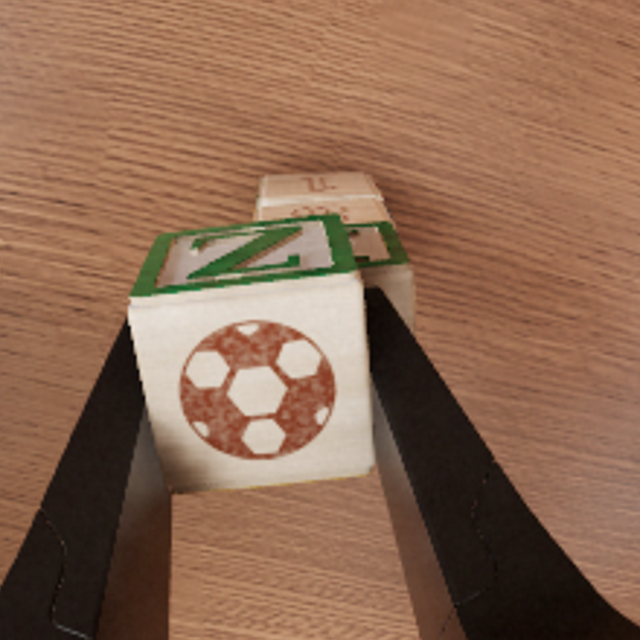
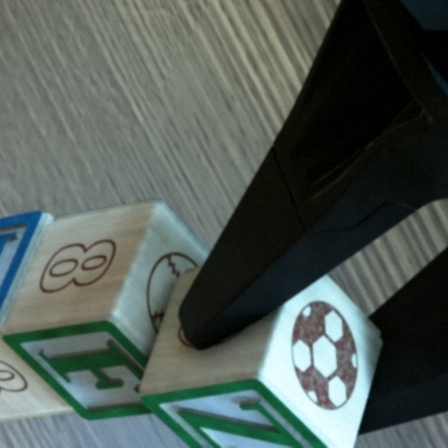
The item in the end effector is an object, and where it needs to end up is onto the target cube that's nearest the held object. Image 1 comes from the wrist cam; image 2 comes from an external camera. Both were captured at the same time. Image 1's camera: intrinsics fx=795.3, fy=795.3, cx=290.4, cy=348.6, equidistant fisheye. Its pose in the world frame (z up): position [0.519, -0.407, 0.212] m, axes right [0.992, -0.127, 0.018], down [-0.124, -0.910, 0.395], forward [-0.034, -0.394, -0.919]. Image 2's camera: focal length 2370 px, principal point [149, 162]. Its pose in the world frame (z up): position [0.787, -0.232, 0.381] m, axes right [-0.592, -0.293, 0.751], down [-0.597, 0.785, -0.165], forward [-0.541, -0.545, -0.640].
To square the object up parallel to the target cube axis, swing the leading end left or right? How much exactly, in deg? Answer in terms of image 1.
0 degrees
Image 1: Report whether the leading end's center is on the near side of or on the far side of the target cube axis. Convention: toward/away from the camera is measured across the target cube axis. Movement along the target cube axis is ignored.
Near side
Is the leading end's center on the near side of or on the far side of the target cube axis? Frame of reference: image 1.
Near side
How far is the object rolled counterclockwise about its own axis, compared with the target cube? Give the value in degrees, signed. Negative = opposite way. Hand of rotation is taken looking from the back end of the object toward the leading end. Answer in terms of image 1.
1
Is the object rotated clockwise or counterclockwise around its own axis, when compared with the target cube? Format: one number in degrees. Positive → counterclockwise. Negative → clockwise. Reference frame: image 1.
1
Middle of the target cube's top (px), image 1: [331, 354]
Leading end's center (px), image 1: [259, 309]
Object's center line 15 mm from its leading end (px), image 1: [258, 346]
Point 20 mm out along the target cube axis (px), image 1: [339, 409]
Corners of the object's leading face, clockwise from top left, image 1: [155, 233], [341, 211], [357, 379], [185, 398]
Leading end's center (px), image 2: [201, 375]
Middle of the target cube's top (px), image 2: [180, 302]
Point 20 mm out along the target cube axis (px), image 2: [261, 288]
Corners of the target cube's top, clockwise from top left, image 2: [159, 194], [246, 286], [200, 410], [109, 318]
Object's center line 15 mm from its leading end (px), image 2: [263, 365]
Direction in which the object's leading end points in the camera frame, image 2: [-0.75, 0.18, 0.63]
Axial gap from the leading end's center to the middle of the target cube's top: 0.9 mm
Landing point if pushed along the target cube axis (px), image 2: [198, 376]
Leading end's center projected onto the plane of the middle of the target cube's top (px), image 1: [259, 307]
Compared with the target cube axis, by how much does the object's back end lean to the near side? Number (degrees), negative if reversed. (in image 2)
0
